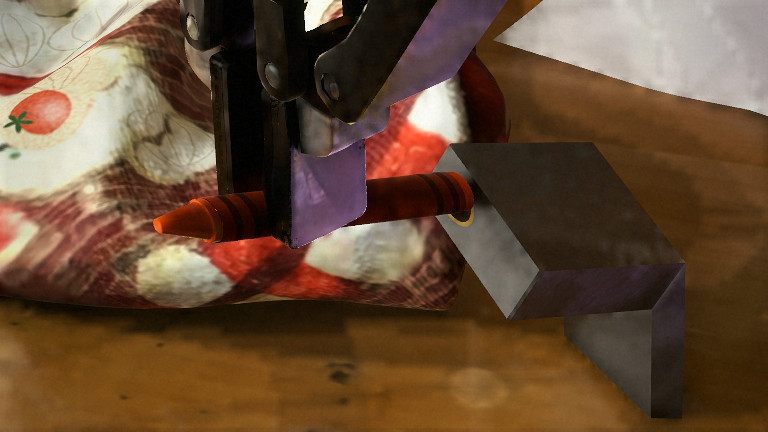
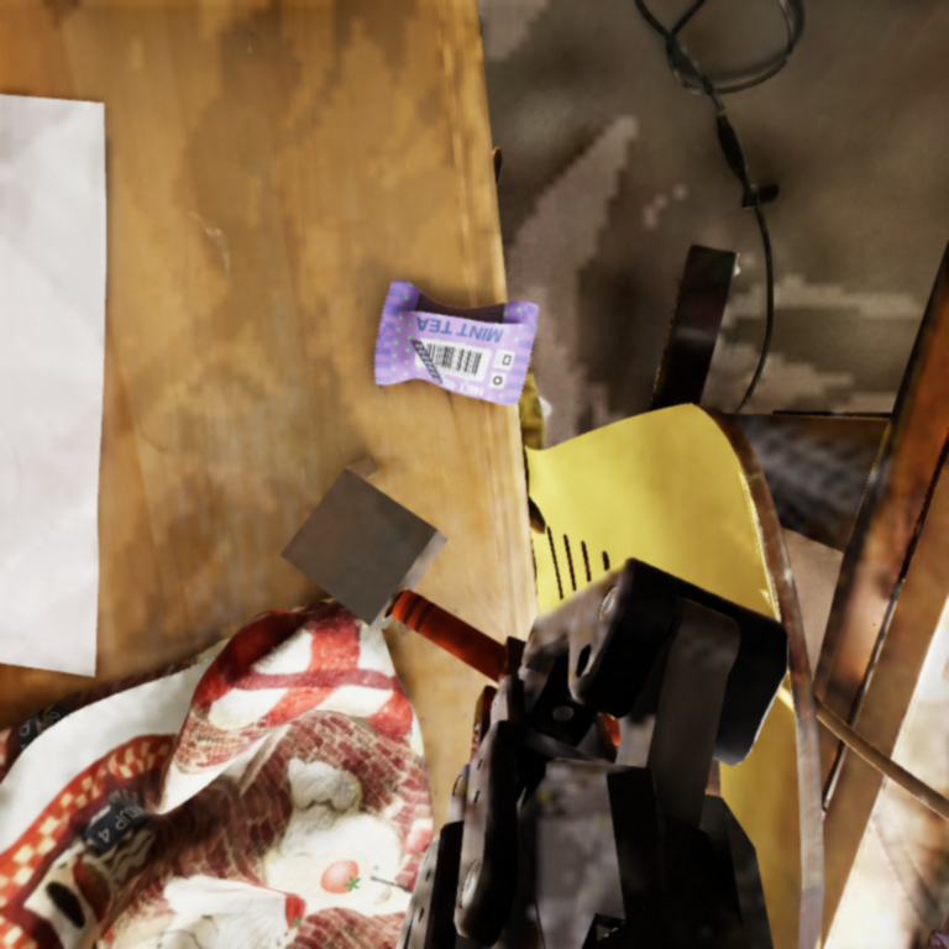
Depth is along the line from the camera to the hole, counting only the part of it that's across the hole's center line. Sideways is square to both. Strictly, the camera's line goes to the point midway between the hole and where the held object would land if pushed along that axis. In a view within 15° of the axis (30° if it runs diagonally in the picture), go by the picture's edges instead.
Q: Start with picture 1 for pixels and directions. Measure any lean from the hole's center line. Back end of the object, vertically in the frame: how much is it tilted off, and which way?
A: 3°, down
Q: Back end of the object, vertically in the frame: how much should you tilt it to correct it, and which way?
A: 3°, up
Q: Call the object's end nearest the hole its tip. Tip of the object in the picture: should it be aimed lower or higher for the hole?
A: lower
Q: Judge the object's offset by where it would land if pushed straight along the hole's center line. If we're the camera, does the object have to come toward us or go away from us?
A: away from us
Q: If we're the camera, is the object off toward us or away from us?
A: toward us
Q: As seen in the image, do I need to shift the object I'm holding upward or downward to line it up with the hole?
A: downward
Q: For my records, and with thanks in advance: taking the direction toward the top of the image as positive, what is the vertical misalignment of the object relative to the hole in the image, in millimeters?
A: +2.0 mm
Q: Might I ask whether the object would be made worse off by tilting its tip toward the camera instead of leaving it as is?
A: No
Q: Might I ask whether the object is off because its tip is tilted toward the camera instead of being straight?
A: No
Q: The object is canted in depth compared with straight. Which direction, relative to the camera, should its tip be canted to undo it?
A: Toward the camera
